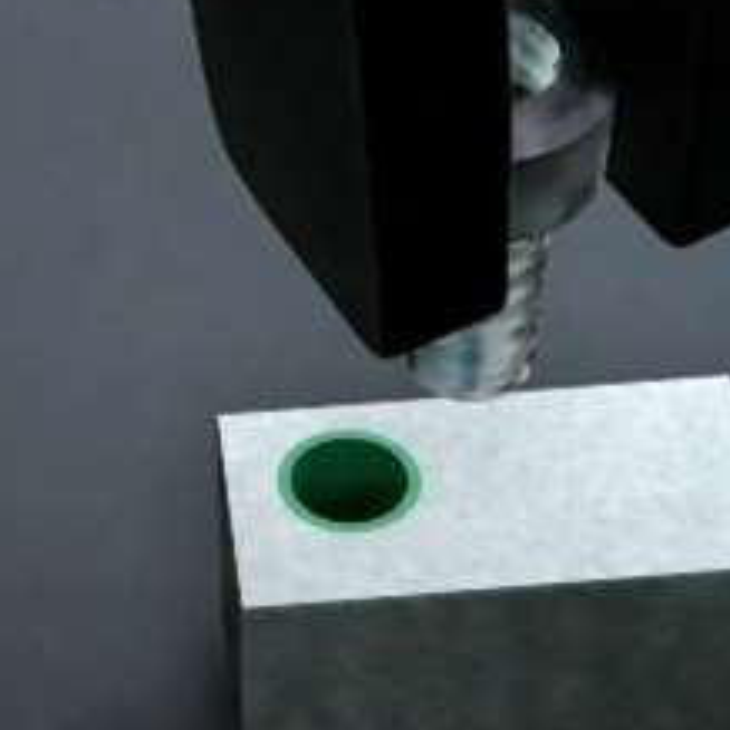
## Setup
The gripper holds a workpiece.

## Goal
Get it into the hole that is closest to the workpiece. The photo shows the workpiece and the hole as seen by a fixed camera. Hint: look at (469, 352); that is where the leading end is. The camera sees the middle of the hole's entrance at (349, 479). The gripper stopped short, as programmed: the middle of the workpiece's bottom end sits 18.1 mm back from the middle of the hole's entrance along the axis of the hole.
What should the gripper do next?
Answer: Swing the workpiece's rear end 9° away from the camera, pivoting on its leading end. Move the workpiece 7.3 mm left and 5.8 mm away from the camera. Then push it straight in.

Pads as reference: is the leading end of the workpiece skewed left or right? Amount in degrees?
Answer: Left, 1°

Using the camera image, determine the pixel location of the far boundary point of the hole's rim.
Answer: (353, 437)

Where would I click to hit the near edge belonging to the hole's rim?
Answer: (344, 523)

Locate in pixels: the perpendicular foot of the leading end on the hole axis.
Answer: (357, 285)

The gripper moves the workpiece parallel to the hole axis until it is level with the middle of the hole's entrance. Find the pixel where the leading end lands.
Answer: (450, 547)
